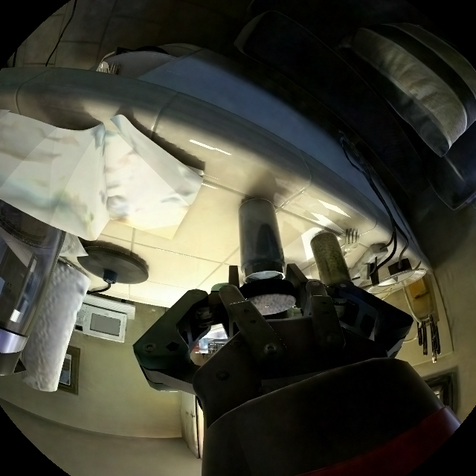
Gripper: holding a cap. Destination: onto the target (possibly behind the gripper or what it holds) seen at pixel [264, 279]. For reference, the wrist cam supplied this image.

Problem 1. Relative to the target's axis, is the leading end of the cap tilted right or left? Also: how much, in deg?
0°
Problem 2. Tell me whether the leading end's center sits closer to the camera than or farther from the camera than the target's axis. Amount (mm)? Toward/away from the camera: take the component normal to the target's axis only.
Unclear from this view: probably between 34.0 mm closer and 22.0 mm closer. A closer look or another angle would help.
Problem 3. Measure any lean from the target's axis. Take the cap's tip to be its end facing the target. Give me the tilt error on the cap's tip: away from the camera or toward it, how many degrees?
Away from the camera, 6°
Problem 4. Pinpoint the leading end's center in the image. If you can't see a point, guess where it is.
x=265, y=291
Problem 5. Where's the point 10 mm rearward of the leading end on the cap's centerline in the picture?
x=266, y=303
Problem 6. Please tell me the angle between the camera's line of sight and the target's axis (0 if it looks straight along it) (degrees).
69
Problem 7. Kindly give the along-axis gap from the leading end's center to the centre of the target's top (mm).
19.7
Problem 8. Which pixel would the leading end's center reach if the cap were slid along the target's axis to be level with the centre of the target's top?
x=263, y=268
